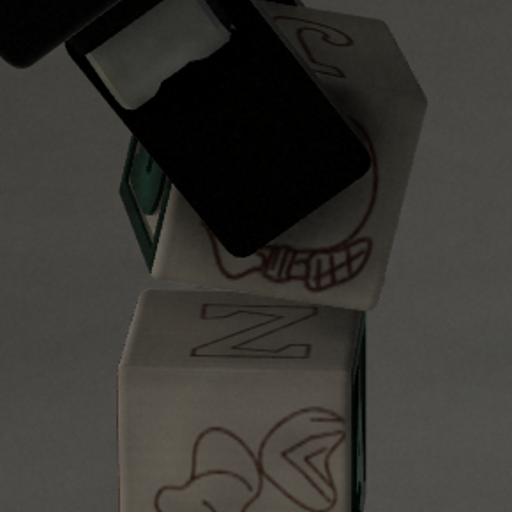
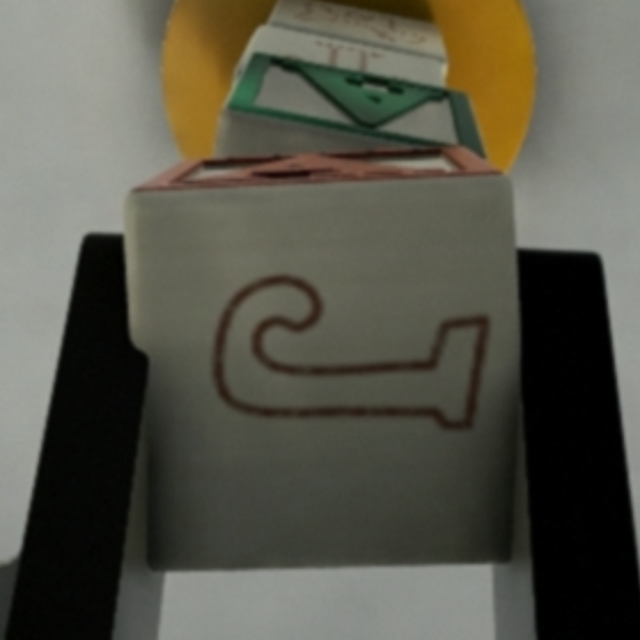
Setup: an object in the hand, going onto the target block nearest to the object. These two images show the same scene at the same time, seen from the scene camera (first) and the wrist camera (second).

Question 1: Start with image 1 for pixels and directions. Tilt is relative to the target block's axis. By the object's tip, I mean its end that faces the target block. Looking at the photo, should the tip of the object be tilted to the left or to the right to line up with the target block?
To the right.
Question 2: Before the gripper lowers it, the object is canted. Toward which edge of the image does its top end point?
Right
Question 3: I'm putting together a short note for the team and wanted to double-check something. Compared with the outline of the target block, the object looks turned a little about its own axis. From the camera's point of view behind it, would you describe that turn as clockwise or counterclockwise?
Counterclockwise
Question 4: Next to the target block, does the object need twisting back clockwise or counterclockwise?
clockwise
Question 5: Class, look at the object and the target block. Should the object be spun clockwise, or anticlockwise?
clockwise
